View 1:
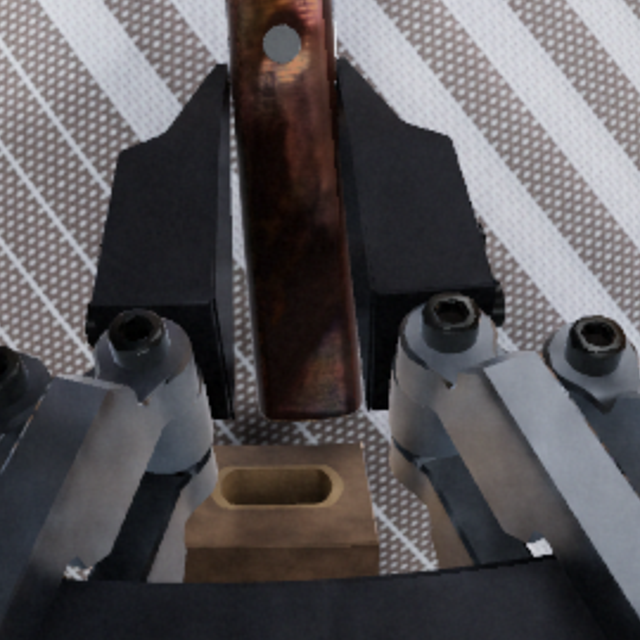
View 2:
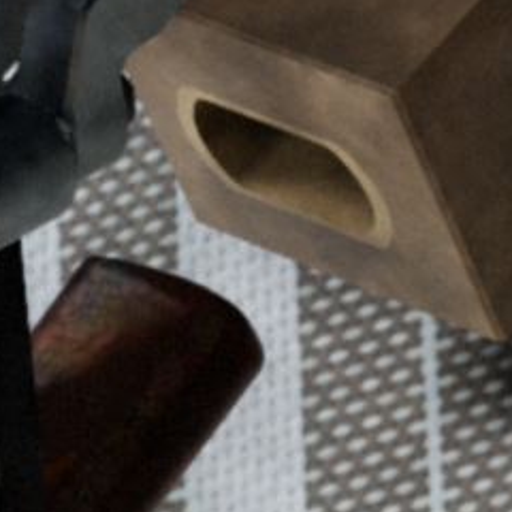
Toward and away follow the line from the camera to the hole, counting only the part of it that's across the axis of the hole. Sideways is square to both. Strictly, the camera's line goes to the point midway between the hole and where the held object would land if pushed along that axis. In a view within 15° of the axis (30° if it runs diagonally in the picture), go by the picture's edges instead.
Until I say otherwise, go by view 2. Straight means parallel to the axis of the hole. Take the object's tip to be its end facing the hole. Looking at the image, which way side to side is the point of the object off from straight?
Left
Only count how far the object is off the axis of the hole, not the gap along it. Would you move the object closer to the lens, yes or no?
Yes
